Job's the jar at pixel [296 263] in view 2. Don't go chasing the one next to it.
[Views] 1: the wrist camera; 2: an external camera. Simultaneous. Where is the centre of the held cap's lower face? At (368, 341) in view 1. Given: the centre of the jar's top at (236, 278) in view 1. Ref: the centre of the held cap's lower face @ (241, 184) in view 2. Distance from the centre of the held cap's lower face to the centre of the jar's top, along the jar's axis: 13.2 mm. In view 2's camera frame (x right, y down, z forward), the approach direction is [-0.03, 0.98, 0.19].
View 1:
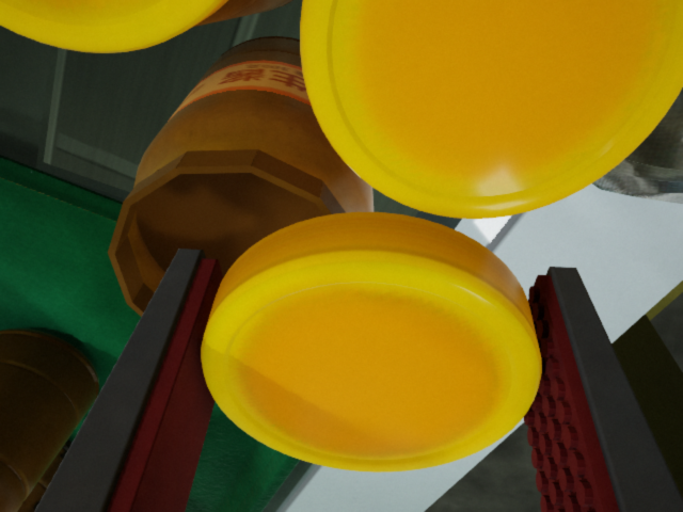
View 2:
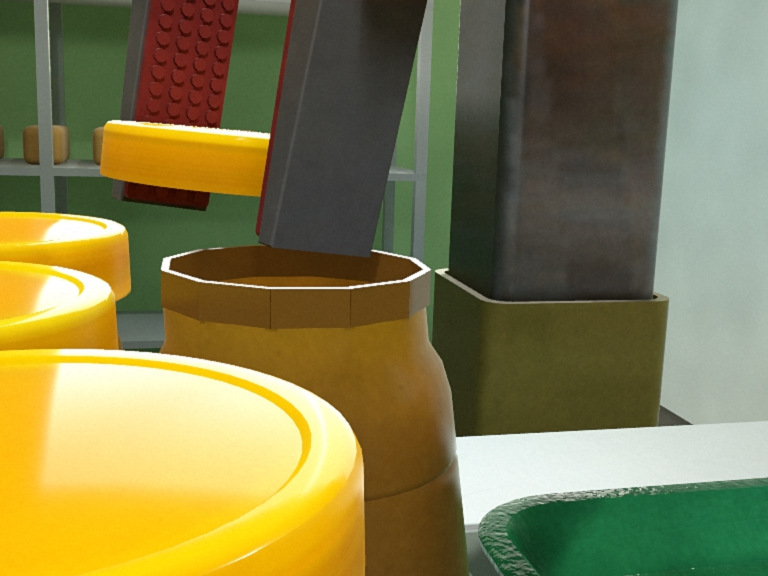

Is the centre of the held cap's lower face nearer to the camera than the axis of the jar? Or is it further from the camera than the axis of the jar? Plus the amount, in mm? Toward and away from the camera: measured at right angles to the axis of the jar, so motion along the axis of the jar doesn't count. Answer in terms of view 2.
25.4 mm further

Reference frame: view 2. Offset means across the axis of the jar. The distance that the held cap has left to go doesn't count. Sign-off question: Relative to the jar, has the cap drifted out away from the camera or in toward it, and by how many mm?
Out away from the camera, 25.4 mm

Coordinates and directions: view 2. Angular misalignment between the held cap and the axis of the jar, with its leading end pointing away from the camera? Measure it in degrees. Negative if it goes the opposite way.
-1

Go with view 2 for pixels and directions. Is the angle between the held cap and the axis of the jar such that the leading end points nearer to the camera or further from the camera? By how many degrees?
1° nearer

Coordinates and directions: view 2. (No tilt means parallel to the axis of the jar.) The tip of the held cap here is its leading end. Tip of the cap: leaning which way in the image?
Left

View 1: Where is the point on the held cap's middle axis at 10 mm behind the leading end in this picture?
(367, 384)

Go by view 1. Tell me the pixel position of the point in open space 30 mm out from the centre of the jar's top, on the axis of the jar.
(197, 394)

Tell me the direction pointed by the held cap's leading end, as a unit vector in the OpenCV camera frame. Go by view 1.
[0.07, -0.63, 0.77]

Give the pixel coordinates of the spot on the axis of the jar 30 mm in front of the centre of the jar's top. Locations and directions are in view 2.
(298, 107)

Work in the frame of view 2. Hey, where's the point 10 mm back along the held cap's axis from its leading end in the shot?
(244, 137)

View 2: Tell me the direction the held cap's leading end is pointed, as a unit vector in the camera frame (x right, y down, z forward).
[-0.10, 0.98, 0.16]

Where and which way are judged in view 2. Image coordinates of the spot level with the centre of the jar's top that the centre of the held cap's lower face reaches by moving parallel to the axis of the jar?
(241, 244)

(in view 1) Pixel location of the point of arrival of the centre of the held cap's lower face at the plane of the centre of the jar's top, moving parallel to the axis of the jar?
(369, 295)

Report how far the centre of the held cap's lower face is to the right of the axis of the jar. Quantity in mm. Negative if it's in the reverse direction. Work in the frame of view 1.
27.7

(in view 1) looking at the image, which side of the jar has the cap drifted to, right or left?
right

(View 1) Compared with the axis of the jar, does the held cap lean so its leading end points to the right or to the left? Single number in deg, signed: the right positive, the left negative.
1

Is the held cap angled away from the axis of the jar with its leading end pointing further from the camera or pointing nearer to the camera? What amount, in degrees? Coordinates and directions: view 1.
4° nearer

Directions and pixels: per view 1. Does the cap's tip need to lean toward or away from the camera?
It needs to lean away from the camera.
